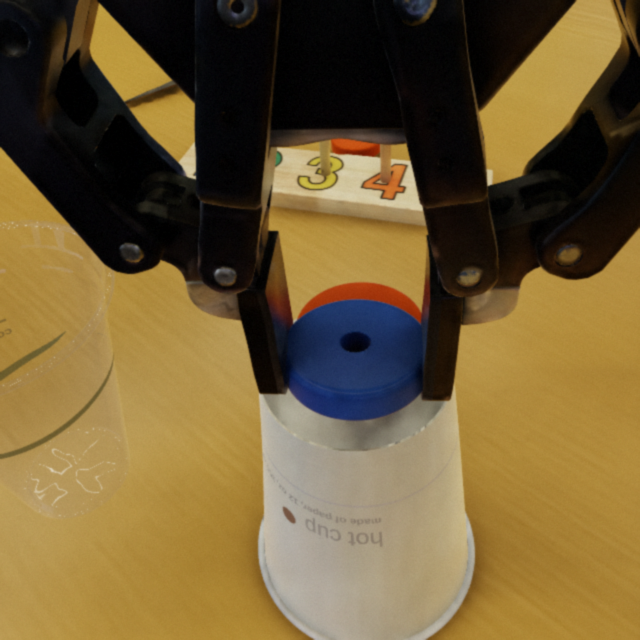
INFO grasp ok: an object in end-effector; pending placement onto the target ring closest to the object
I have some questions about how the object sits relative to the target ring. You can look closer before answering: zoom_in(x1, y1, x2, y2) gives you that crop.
zoom_in(190, 200, 540, 550)
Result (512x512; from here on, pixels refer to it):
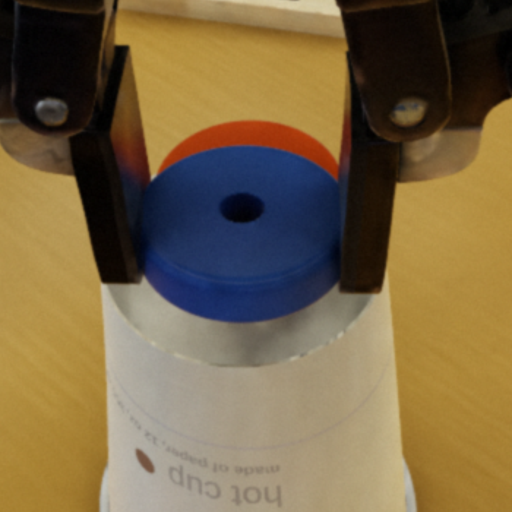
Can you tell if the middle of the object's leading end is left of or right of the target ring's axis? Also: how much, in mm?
Left, 1 mm
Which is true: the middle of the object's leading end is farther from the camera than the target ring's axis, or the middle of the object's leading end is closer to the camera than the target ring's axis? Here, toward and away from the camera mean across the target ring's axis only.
Closer
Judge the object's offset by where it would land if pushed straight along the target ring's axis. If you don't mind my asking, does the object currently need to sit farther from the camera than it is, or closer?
farther
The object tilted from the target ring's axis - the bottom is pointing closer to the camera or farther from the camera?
Closer
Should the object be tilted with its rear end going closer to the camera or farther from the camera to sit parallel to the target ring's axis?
Closer
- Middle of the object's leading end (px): [243, 249]
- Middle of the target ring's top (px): [247, 179]
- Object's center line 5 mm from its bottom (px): [242, 228]
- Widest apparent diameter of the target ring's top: 190 px
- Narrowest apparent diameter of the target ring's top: 134 px
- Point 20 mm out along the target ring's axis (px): [244, 102]
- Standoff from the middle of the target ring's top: 4 mm
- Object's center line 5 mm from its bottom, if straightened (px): [242, 230]
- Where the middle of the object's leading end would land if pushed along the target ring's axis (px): [244, 264]
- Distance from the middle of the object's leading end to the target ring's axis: 21 mm
